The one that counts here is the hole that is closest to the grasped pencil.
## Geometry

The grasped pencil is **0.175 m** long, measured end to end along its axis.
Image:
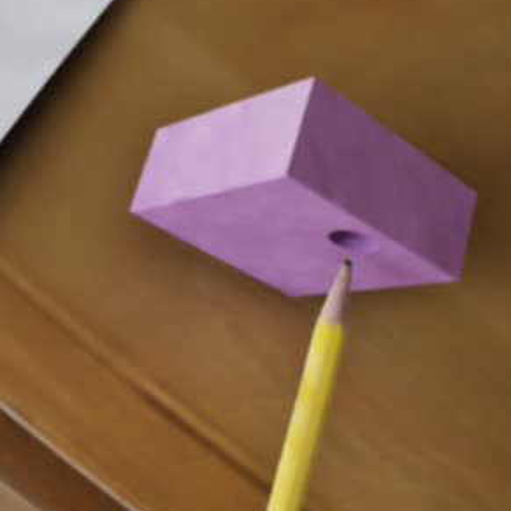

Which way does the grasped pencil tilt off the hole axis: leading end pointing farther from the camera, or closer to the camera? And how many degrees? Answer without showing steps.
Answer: 1 degree closer

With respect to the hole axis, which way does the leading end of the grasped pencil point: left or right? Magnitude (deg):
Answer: 1 degree right

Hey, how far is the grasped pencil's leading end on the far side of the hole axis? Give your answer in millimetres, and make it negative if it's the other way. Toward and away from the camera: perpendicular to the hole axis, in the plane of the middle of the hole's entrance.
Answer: +2.4

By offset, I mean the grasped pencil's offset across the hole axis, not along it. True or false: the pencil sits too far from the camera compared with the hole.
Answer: True
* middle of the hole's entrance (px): [354, 241]
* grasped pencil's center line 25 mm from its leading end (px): [320, 363]
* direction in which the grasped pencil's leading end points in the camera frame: [0.22, -0.90, 0.38]
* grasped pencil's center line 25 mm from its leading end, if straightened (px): [323, 363]
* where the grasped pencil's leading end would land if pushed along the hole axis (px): [352, 244]
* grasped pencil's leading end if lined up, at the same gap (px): [350, 256]
